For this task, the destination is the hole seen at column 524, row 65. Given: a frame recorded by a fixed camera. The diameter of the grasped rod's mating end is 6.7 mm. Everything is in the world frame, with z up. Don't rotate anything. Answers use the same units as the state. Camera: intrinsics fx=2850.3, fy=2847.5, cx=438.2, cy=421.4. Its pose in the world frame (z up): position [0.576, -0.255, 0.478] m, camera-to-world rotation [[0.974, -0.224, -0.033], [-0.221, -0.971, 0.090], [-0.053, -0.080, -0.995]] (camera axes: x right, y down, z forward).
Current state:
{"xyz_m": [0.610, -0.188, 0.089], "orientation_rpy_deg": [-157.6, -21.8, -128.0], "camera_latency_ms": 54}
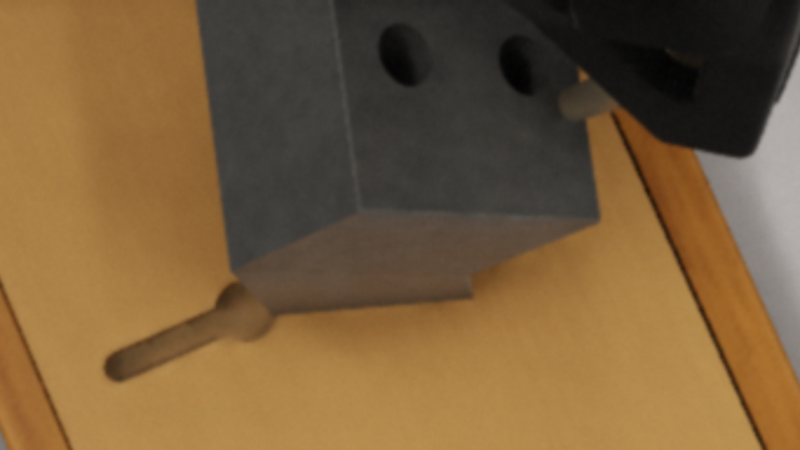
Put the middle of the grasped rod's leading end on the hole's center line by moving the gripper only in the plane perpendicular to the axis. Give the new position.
[0.607, -0.181, 0.091]
